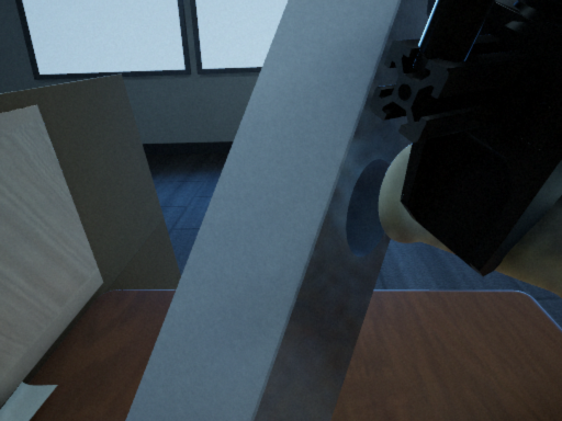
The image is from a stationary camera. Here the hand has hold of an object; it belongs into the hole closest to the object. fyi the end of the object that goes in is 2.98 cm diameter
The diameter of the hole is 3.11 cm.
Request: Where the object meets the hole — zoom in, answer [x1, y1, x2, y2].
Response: [212, 10, 562, 360]
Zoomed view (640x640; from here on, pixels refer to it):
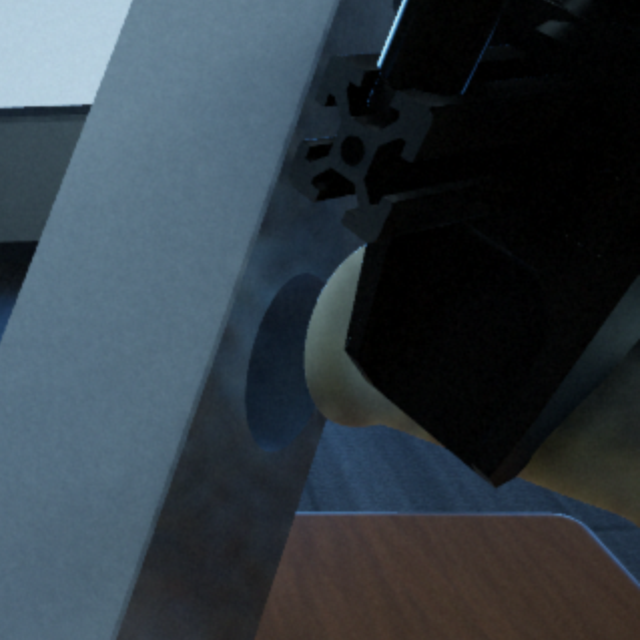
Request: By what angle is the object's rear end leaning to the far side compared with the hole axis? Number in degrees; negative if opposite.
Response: -16
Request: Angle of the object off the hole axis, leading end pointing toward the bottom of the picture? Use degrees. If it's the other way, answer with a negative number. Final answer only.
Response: -4
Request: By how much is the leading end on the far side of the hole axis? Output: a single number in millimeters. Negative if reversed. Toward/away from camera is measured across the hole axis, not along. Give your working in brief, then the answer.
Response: Leading end at [370, 334], hole at [292, 363]
Gap along the axis ≈ 13.0 mm
Pushed straight in, it lands at [295, 320]
Its miss has a component of 6.4 px to the near side
Scale that way ≈ 2.54 px/mm
Offset = 6.4 / 2.54 = 2.5 mm
Final answer: -2.5
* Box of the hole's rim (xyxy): [245, 273, 332, 451]
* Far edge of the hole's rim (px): [327, 369]
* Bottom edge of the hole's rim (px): [272, 451]
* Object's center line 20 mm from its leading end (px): [488, 367]
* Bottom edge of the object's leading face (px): [343, 424]
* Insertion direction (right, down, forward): [-0.78, -0.21, 0.60]
